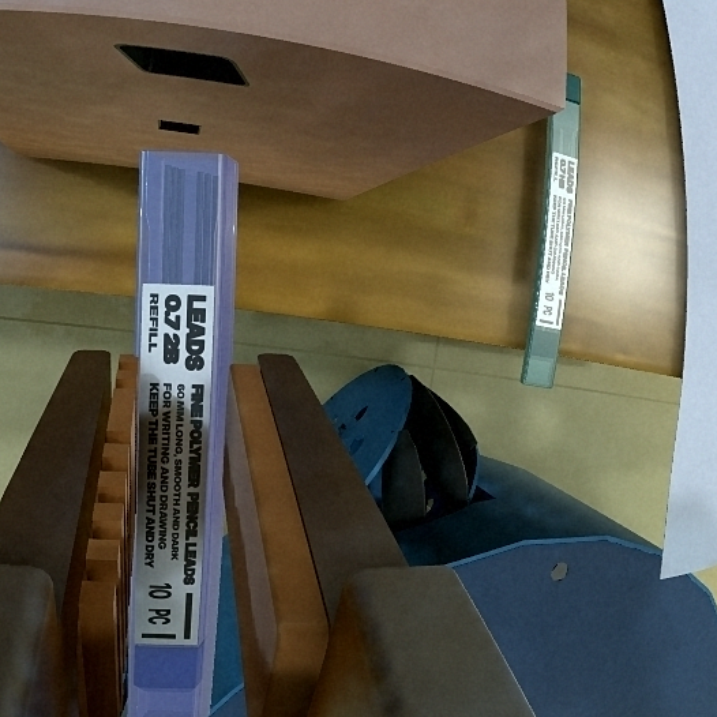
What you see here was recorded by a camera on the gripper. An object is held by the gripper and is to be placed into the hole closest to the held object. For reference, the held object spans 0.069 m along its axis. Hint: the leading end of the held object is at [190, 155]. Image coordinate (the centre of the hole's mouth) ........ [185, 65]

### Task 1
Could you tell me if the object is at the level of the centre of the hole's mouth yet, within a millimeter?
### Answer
No
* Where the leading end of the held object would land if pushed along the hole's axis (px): [202, 73]
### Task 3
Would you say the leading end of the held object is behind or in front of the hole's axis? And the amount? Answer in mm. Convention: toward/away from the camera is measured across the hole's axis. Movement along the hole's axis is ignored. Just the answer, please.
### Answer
Behind, 2.0 mm
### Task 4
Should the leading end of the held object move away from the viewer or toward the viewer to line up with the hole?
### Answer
Toward
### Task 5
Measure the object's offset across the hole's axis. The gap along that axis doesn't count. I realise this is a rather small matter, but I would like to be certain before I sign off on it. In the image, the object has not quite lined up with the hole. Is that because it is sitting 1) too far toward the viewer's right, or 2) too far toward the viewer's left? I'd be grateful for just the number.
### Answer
1
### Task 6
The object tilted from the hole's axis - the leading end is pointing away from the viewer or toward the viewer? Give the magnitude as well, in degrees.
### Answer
Away, 1 deg
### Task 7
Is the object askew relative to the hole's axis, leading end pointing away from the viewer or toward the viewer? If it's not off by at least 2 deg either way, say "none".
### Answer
none
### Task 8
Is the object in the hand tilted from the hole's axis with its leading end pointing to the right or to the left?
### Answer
Left
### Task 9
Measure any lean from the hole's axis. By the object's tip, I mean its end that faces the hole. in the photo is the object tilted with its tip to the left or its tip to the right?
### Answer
left
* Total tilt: 6 deg
